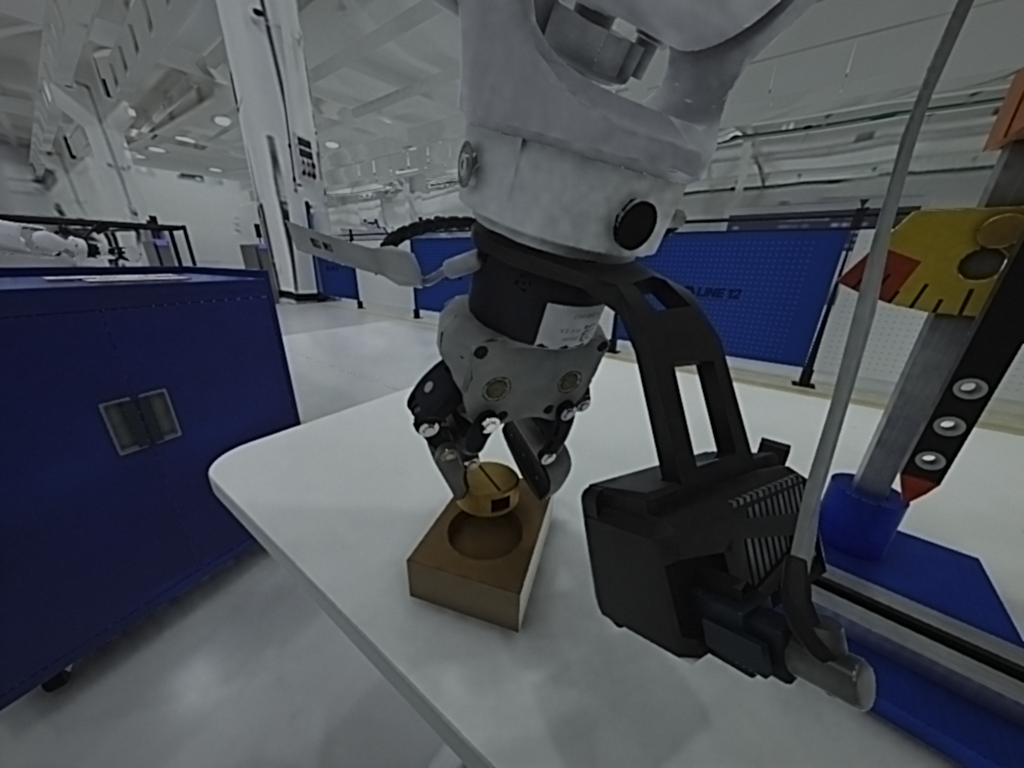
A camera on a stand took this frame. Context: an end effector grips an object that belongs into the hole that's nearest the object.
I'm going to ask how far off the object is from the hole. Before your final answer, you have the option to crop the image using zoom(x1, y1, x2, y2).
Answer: zoom(430, 450, 570, 590)
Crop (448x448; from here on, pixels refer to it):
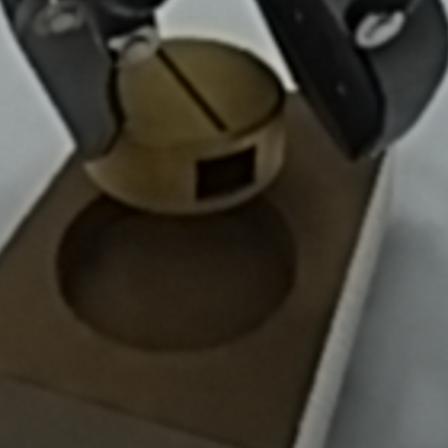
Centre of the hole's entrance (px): (177, 253)
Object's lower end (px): (183, 153)
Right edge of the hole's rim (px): (298, 249)
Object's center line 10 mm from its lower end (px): (184, 110)
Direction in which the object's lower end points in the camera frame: [-0.04, 0.96, 0.28]
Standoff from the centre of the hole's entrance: 9 mm
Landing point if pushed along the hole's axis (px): (183, 188)
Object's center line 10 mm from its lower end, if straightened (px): (183, 112)
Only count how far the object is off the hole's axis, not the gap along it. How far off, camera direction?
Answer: 18 mm too far from the camera.
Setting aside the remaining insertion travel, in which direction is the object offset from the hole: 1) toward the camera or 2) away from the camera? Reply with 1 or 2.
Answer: 2
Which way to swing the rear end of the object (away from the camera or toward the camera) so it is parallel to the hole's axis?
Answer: Toward
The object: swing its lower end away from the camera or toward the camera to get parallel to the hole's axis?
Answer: Away
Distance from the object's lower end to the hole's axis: 18 mm
